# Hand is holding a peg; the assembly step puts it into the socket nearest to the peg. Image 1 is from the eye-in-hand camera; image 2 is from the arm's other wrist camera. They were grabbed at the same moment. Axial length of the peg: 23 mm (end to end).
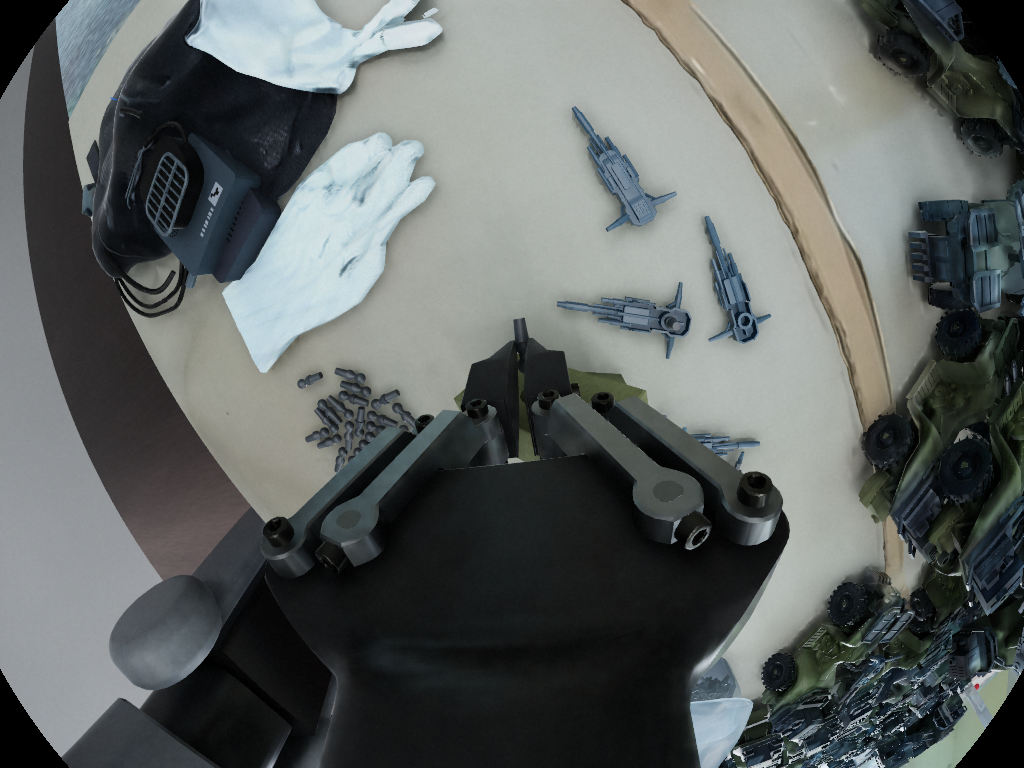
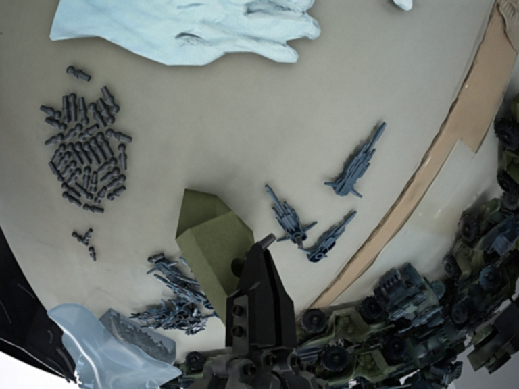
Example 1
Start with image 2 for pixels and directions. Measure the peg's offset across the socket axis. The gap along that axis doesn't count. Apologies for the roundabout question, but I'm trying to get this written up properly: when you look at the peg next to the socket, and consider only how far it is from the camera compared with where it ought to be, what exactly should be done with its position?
Move it closer to the camera
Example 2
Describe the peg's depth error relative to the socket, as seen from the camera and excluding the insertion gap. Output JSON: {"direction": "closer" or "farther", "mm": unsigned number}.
{"direction": "farther", "mm": 1.5}
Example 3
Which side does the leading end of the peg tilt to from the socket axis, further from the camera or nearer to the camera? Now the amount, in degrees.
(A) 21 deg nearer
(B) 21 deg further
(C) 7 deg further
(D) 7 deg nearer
A
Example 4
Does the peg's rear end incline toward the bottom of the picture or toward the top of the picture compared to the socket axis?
Up
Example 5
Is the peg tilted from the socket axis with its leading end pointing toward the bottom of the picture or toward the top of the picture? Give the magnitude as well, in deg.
Down, 14 deg
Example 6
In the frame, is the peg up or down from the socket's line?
It's up from the line in the frame.
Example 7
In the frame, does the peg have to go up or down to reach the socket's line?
It has to go down in the frame.
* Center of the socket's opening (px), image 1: (535, 392)
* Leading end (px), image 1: (527, 374)
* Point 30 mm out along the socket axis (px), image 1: (512, 332)
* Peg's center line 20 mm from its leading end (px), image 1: (519, 325)
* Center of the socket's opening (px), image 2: (239, 267)
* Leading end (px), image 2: (246, 258)
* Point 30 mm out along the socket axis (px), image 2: (271, 255)
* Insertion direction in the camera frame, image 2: [-0.62, 0.44, 0.65]
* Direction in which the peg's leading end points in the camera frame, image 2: [-0.71, 0.65, 0.27]
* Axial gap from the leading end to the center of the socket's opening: 7.5 mm
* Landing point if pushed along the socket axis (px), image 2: (239, 261)
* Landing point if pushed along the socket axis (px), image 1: (532, 387)
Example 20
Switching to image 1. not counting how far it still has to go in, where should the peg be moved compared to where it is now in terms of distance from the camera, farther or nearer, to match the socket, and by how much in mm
nearer, 4.1 mm
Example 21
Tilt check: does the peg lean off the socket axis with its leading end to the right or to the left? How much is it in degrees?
Left, 12 deg
